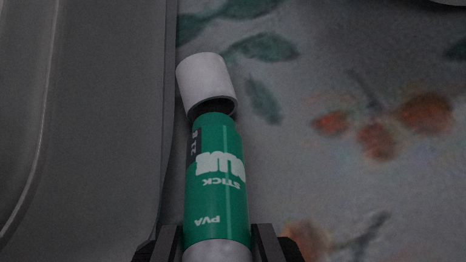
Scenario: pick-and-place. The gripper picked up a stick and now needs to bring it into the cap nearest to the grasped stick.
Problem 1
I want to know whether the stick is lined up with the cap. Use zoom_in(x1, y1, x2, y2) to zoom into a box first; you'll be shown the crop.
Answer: zoom_in(120, 52, 330, 262)
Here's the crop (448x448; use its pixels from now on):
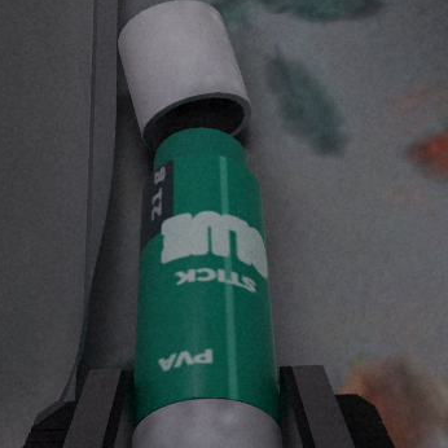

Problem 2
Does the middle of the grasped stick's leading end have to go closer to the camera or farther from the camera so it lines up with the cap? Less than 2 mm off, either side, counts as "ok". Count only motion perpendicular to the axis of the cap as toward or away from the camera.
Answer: ok

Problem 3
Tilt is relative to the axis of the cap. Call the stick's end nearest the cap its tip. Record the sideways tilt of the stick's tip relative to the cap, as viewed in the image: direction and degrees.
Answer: Right, 10°

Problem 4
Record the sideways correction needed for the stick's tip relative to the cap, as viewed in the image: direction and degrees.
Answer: Left, 10°

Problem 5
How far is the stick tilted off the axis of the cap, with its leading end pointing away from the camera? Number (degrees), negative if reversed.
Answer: +21
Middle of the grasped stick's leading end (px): [200, 162]
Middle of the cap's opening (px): [197, 125]
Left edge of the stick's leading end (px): [155, 169]
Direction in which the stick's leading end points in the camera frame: [-0.04, -0.69, 0.72]
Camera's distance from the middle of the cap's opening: 20.4 cm
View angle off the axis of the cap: 61°
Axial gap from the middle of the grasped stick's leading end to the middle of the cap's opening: 9 mm
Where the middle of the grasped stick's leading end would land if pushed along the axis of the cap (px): [190, 126]
